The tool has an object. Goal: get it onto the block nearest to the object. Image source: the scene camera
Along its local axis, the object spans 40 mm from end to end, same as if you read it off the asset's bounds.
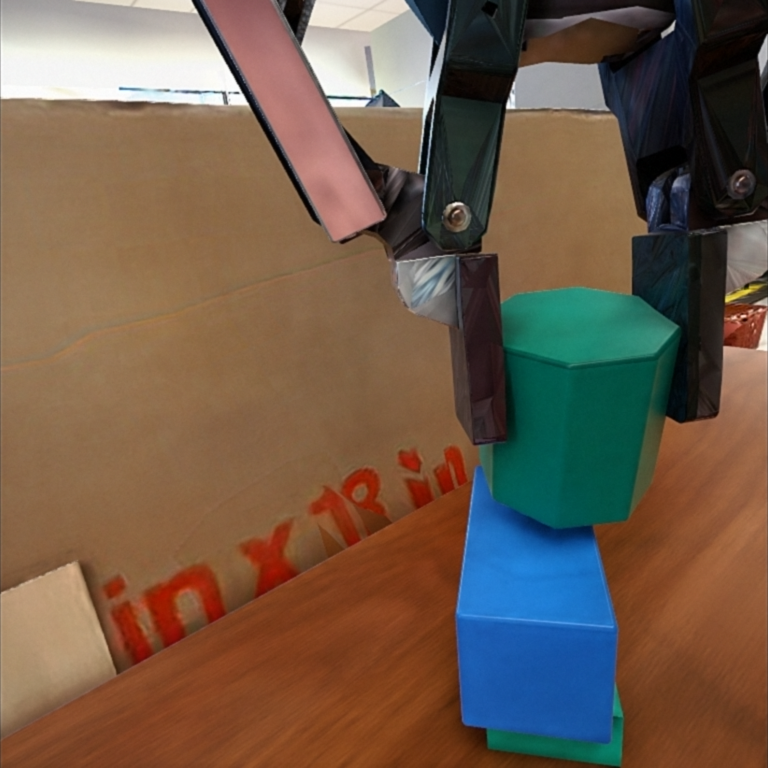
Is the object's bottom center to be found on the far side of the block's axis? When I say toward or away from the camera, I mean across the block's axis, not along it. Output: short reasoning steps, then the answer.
Bottom at (561, 470), block at (528, 525)
Gap along the axis ≈ 8.7 mm
Pushed straight on, it lands at (560, 501)
Its miss has a component of 26.2 px to the far side
Scale that way ≈ 2.32 px/mm
Offset = 26.2 / 2.32 = 11.3 mm
Final answer: yes
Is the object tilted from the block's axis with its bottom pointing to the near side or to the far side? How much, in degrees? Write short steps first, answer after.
If it were straight, the object would be seen about 61° from end-on
It's seen about 51° from end-on
Its top leans 61 - 51 = 10° to the near side, so its bottom points to the far side
Final answer: far side, 10°
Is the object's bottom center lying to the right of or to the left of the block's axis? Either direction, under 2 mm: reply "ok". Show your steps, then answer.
Bottom at (561, 470), block at (528, 525)
Gap along the axis ≈ 8.7 mm
Pushed straight on, it lands at (560, 501)
Its miss has a component of 32.1 px right
Scale that way ≈ 4.32 px/mm
Offset = 32.1 / 4.32 = 7.4 mm
Final answer: right
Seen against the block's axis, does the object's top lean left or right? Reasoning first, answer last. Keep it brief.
Bottom at (561, 470)
30 mm back along its center line: (571, 363)
If it were straight, that would be at (562, 353)
The difference has a component of 8.4 px right
At about 4.78 px/mm, that's 8.4 / 4.78 = 1.8 mm
Its top leans asin(1.8 / 30) = 3° that way, so its bottom points left
Final answer: right
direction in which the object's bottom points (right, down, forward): [0.10, 0.86, 0.50]
